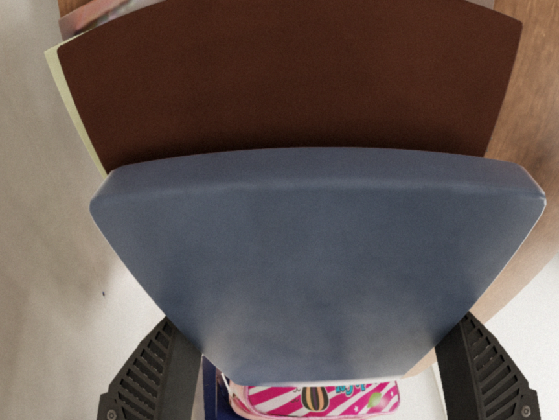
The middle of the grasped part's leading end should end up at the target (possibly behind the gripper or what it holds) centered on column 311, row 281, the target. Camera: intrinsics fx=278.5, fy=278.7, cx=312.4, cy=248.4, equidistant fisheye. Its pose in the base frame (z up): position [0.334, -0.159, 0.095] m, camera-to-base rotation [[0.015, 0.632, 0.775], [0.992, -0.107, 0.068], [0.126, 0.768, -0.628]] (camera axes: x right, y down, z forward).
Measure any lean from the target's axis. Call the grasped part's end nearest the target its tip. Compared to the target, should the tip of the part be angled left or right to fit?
Left.

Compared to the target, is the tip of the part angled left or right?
Right.

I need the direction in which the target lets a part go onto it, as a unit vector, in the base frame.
[0.00, 0.00, -1.00]

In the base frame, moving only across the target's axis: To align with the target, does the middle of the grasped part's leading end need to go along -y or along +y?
-y

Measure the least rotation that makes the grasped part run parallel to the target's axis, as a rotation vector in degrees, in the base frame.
[-6, 1, 0]

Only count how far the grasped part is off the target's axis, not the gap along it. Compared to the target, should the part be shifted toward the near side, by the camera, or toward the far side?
Toward the near side, 11 mm.

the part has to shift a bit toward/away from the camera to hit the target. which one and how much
toward, 11 mm

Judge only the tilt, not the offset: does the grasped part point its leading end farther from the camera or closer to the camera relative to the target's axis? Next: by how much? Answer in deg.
Farther, 1 degree

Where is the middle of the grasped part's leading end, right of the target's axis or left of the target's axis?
Right
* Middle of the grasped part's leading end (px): (319, 317)
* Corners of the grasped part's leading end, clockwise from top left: (105, 166), (528, 162), (396, 362), (237, 366)
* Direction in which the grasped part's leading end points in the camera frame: [-0.02, -0.76, 0.65]
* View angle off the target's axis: 58 degrees
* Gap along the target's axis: 11 mm
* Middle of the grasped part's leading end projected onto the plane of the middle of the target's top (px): (315, 294)
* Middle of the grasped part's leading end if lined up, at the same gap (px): (314, 306)
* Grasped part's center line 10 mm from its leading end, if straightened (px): (322, 340)
